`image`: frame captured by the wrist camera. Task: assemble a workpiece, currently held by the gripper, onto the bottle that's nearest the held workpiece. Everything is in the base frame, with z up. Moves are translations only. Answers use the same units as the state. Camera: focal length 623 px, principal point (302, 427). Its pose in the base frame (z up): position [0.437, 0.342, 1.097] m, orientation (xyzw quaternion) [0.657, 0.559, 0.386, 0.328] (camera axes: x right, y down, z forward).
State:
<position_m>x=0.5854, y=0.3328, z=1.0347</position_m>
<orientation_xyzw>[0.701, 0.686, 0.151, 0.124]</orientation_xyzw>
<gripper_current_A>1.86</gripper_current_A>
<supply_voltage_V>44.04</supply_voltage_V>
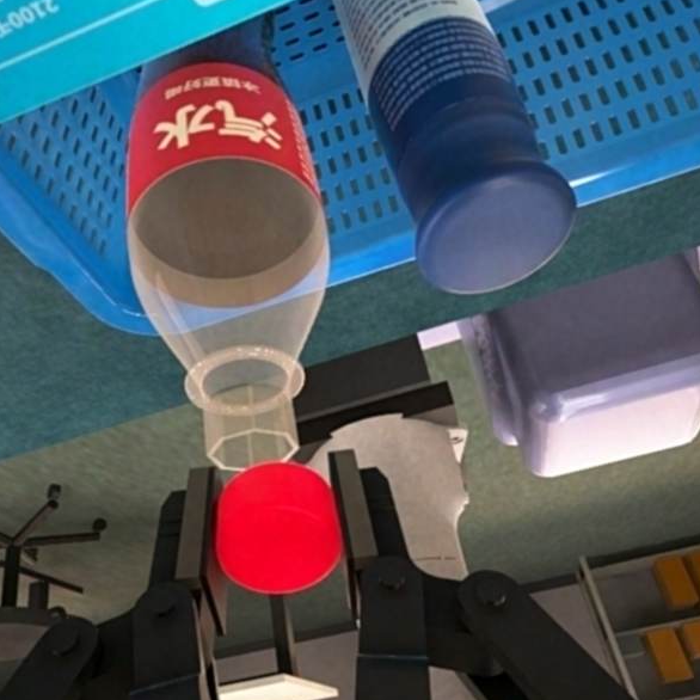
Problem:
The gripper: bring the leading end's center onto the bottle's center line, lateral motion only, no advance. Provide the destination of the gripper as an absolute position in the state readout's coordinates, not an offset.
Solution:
x=0.5825, y=0.3288, z=1.0347

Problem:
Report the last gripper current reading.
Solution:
1.86 A
